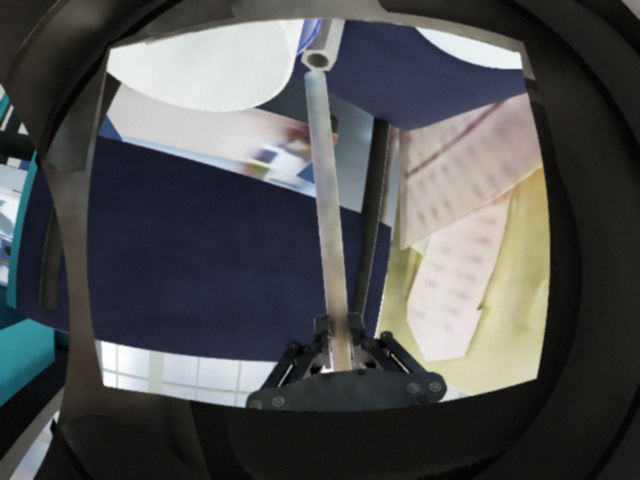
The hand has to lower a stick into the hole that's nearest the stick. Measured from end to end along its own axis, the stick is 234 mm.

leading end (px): [314, 74]
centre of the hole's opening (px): [317, 60]
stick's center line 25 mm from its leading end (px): [318, 109]
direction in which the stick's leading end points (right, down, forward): [-0.09, -0.99, -0.11]
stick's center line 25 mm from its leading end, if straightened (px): [306, 105]
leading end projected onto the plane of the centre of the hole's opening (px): [318, 61]
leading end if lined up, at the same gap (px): [314, 74]

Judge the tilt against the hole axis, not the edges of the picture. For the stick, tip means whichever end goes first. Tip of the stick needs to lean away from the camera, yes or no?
Yes

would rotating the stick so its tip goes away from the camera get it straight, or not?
yes

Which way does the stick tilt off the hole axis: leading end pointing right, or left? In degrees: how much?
17° left

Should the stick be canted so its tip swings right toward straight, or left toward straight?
Right
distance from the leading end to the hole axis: 1 mm
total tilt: 20°
